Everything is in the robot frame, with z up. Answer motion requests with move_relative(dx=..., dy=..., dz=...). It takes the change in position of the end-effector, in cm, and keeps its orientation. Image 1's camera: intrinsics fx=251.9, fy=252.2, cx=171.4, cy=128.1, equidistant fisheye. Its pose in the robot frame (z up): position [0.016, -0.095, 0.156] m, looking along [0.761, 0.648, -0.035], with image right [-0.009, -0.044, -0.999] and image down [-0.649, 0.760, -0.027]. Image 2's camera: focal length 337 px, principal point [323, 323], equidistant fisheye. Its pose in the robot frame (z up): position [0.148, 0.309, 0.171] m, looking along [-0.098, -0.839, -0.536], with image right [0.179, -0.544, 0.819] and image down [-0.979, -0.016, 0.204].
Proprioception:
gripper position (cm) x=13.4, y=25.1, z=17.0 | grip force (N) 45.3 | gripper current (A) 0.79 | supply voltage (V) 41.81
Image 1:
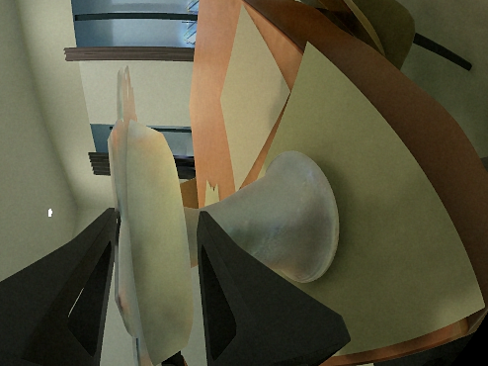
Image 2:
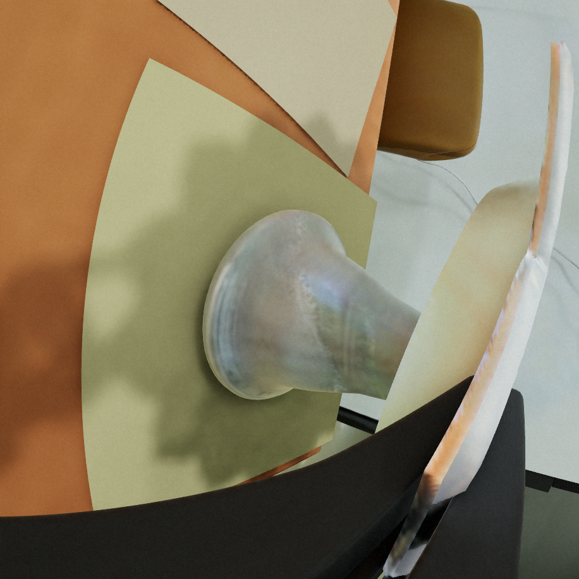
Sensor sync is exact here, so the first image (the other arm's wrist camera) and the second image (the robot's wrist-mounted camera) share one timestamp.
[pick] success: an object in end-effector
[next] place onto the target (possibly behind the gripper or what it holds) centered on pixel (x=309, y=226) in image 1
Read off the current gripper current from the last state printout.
0.79 A
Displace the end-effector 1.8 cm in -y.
move_relative(dx=0.0, dy=-1.8, dz=0.0)
